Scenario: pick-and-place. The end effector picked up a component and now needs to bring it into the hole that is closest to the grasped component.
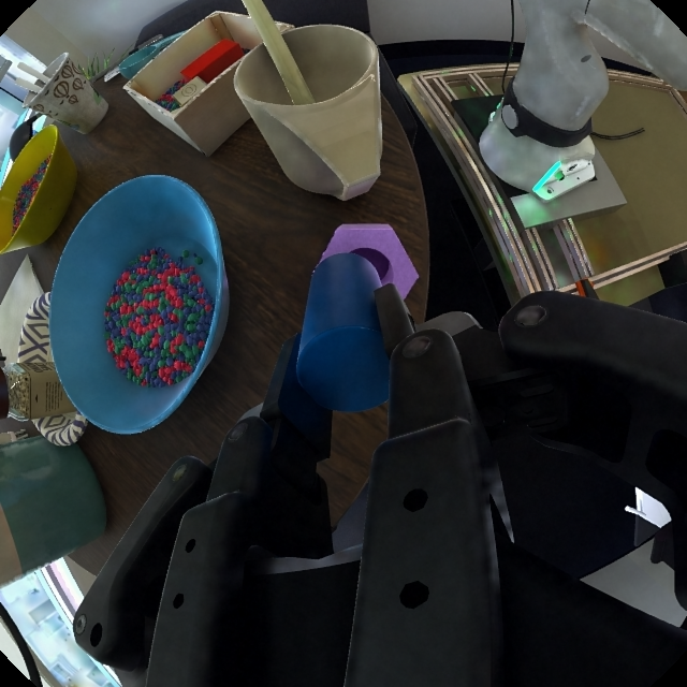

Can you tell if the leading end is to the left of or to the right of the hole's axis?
Left
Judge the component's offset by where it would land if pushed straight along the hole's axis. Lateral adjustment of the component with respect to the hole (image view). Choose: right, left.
Right
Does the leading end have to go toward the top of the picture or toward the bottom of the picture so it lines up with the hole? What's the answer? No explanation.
Down
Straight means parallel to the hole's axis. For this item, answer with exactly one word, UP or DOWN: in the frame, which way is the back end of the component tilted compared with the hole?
DOWN
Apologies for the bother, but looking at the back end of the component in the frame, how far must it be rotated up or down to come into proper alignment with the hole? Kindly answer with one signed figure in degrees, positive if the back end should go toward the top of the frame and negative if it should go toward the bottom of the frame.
+8°
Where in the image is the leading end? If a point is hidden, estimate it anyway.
[345, 284]
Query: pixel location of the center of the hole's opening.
[365, 275]
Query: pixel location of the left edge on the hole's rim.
[336, 275]
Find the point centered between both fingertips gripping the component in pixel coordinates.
[351, 335]
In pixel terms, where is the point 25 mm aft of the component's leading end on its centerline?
[347, 312]
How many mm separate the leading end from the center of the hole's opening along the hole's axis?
Unclear when looking along the axis: probably 26 to 43 mm. A side view would help.
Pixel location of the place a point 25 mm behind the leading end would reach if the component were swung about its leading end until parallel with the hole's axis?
[340, 303]
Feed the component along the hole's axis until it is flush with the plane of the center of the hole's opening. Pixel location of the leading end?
[349, 269]
